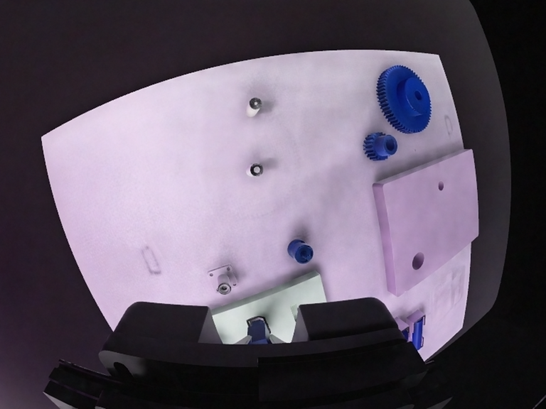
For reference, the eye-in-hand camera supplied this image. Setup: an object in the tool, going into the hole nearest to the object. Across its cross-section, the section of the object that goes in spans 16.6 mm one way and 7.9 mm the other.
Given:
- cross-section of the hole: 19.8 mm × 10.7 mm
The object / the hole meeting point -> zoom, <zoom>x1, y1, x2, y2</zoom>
<zoom>210, 280, 310, 380</zoom>
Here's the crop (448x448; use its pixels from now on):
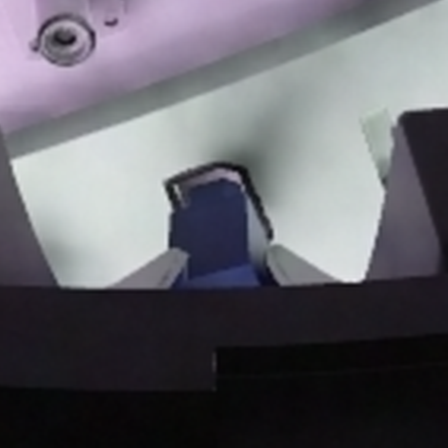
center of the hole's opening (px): (222, 217)
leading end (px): (230, 219)
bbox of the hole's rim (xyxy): [176, 168, 263, 268]
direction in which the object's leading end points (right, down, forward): [-0.06, -0.13, 0.99]
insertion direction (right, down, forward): [-0.25, -0.11, 0.96]
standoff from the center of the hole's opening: 5.1 mm
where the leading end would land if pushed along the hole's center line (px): (223, 202)
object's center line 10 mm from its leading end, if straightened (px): (244, 255)

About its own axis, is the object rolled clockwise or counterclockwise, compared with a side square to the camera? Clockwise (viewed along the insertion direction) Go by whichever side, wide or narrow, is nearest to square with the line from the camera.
counterclockwise

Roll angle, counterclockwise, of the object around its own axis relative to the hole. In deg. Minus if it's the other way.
1

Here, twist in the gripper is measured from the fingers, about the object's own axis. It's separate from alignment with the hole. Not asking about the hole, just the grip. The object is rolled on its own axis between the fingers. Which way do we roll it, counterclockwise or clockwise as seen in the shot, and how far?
Clockwise, 17°

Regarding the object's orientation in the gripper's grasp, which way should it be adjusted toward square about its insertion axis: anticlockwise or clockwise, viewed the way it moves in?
Clockwise

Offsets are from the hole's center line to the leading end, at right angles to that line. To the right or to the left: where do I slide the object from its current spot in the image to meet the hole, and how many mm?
To the left, 1.1 mm

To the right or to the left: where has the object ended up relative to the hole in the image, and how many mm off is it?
To the right, 1.1 mm

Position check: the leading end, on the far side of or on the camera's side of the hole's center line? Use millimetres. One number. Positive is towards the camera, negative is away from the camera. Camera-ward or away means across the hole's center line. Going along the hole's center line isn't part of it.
3.0

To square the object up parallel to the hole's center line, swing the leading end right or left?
left

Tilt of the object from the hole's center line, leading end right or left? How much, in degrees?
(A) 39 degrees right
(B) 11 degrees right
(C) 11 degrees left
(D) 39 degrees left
B
